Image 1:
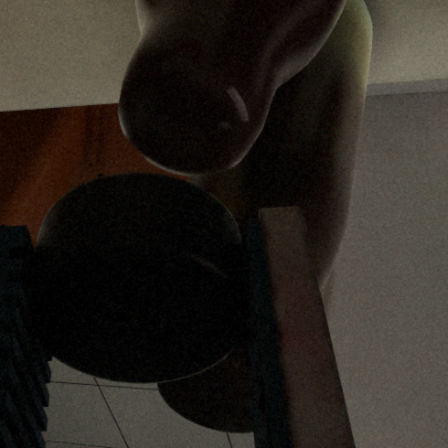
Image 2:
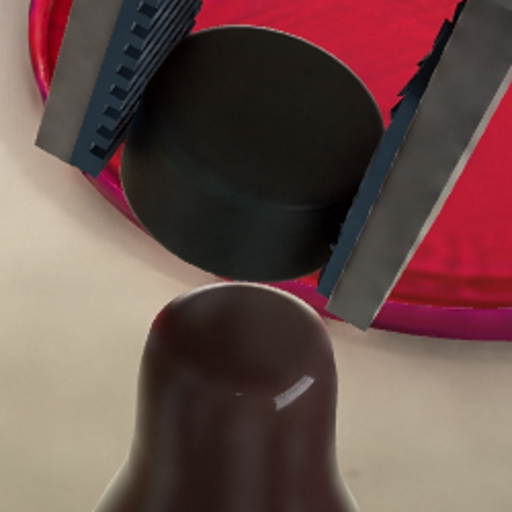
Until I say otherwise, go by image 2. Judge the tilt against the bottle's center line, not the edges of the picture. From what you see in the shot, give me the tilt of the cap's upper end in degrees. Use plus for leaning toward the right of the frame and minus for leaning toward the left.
13°
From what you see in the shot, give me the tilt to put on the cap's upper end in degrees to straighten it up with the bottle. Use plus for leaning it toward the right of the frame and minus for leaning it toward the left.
-13°
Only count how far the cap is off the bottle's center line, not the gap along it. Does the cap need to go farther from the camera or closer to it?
Farther from the camera, by 2 mm.
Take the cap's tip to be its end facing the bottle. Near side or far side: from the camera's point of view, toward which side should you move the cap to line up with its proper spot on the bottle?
Far side
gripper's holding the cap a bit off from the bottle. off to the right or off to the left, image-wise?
to the left
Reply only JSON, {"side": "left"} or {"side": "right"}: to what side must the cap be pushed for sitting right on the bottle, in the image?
{"side": "right"}
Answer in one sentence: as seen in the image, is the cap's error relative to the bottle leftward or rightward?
Its error is leftward.
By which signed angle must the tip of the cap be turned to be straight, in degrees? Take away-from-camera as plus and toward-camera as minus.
-6°
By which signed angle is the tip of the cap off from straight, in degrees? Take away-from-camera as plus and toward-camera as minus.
+6°
